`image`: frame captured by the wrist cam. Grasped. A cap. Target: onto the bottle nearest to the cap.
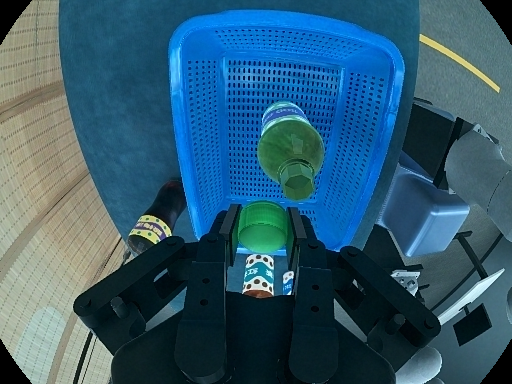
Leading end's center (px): [263, 217]
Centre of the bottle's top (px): [298, 188]
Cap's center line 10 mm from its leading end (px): [262, 229]
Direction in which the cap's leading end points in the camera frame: [0.07, -0.62, 0.78]
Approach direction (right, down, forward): [0.06, -0.57, 0.82]
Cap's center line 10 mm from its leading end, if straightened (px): [263, 228]
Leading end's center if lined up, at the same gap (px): [302, 209]
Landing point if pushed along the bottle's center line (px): [264, 196]

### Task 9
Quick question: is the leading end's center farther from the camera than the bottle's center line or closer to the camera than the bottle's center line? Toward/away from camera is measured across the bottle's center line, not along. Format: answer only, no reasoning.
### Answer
Farther

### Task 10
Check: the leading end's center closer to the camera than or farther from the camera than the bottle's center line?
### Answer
Farther

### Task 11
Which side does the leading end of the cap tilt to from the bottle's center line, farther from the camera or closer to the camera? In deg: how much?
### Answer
3° closer
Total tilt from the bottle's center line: 3°
